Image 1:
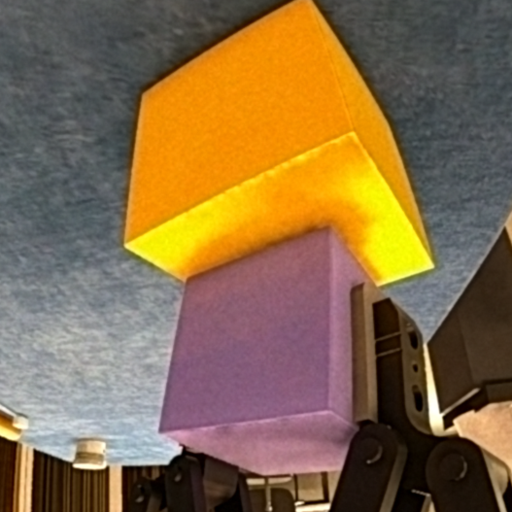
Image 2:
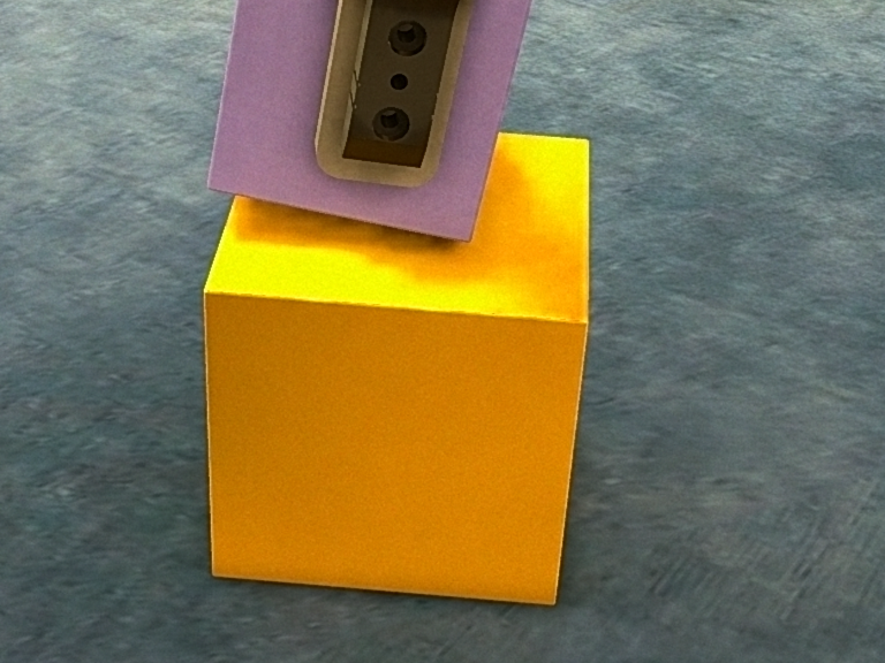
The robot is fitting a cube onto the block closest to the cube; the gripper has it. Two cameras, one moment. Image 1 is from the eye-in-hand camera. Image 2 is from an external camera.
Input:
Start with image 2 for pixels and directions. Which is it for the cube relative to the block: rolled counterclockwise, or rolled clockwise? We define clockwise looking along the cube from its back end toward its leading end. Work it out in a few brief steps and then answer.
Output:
Across its leading end, its midline runs from (224, 134) to (472, 186)
Matched to the block, that would run from (225, 133) to (472, 188)
So it's rolled about 2° counterclockwise
Answer: Counterclockwise
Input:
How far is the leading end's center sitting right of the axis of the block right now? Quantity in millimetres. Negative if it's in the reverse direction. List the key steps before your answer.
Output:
Leading end at (349, 160), block at (411, 208)
Gap along the axis ≈ 5.7 mm
Pushed straight on, it lands at (348, 186)
Its miss has a component of 63.3 px left
Scale that way ≈ 5.08 px/mm
Offset = 63.3 / 5.08 = 12.5 mm
Answer: -12.5
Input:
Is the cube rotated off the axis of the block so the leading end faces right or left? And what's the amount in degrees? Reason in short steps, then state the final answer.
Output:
Leading end at (349, 160)
10 mm back along its center line: (358, 115)
If it were straight, that would be at (350, 115)
The difference has a component of 8.4 px right
At about 5.17 px/mm, that's 8.4 / 5.17 = 1.6 mm
Its back end leans asin(1.6 / 10) = 9° that way, so its leading end points left
Answer: 9° left
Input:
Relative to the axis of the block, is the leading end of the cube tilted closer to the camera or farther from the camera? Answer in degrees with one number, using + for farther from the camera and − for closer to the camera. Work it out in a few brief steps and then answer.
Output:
If it were straight, the cube would be seen about 61° from end-on
It's seen about 65° from end-on
Its back end leans 65 - 61 = 4° farther from the camera, so its leading end points closer to the camera
Answer: -4
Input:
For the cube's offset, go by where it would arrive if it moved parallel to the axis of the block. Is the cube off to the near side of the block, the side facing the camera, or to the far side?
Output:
far
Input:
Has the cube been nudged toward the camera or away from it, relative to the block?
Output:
Away from it
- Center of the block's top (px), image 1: (294, 255)
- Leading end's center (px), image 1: (296, 296)
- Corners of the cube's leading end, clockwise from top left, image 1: (185, 277), (330, 223), (399, 314), (273, 345)
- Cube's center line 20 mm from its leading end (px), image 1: (294, 353)
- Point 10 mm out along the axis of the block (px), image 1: (297, 285)
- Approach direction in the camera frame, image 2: [-0.05, 0.82, 0.57]
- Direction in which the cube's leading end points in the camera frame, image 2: [-0.21, 0.84, 0.50]
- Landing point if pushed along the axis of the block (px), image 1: (295, 280)
